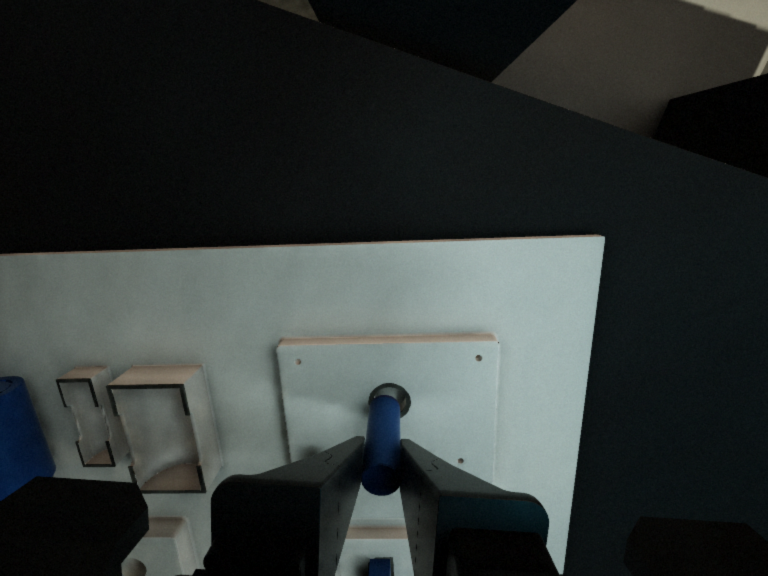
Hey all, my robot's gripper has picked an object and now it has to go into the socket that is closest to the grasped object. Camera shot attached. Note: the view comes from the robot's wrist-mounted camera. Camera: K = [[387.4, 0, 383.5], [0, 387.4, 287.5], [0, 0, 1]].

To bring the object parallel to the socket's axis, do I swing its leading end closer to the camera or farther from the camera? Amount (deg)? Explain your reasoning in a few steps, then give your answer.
If it were straight, the object would be seen about 34° from end-on
It's seen about 34° from end-on
Its rear end leans 34 - 34 = 0°
Answer: 0°
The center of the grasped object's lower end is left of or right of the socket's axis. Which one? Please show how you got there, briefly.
Leading end at (384, 407), socket at (389, 401)
Gap along the axis ≈ 0.2 mm
Pushed straight in, it lands at (384, 407)
Its miss has a component of 4.7 px left
Scale that way ≈ 1.93 px/mm
Offset = 4.7 / 1.93 = 2.4 mm
Answer: left
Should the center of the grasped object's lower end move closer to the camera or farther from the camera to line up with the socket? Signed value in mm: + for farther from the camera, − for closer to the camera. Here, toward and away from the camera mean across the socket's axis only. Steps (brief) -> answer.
Leading end at (384, 407), socket at (389, 401)
Gap along the axis ≈ 0.2 mm
Pushed straight in, it lands at (384, 407)
Its miss has a component of 5.9 px farther from the camera
Scale that way ≈ 1.68 px/mm
Offset = 5.9 / 1.68 = 3.5 mm
Answer: -3.5
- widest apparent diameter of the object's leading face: 31 px
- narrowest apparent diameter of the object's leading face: 27 px
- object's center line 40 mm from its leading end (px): (381, 463)
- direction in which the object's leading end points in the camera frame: [0.03, -0.29, 0.96]
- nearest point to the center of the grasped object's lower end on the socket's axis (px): (389, 402)
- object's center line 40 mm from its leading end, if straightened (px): (381, 463)
